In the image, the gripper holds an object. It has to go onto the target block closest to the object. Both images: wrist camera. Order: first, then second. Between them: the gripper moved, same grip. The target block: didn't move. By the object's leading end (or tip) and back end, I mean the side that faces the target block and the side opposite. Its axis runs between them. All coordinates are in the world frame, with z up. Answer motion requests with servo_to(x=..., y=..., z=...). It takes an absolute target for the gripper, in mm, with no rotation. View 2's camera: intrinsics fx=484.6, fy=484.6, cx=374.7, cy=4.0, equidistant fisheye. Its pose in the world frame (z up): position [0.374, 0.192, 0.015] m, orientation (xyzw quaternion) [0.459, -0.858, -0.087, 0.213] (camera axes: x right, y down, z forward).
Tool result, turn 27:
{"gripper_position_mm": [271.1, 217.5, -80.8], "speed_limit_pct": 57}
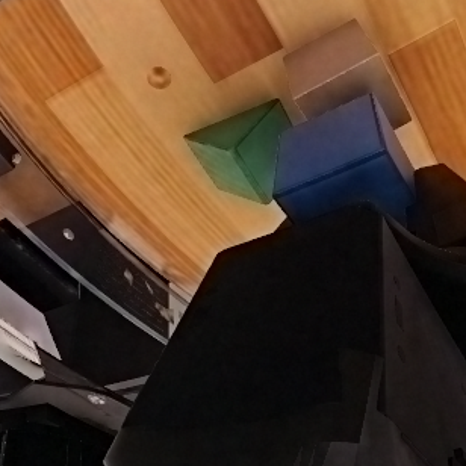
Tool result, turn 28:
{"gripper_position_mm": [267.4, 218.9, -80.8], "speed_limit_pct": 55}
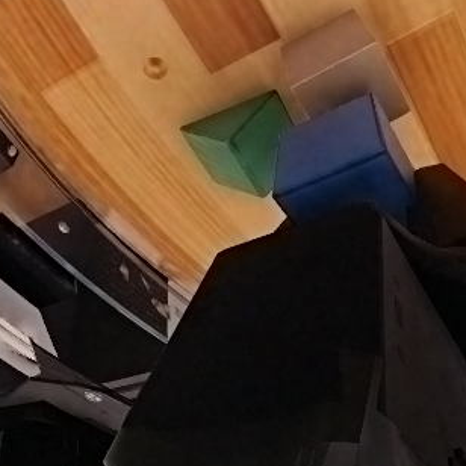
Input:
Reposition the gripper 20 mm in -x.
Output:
servo_to(x=247.4, y=218.9, z=-80.8)

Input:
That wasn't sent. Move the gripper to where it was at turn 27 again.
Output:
servo_to(x=271.1, y=217.5, z=-80.8)
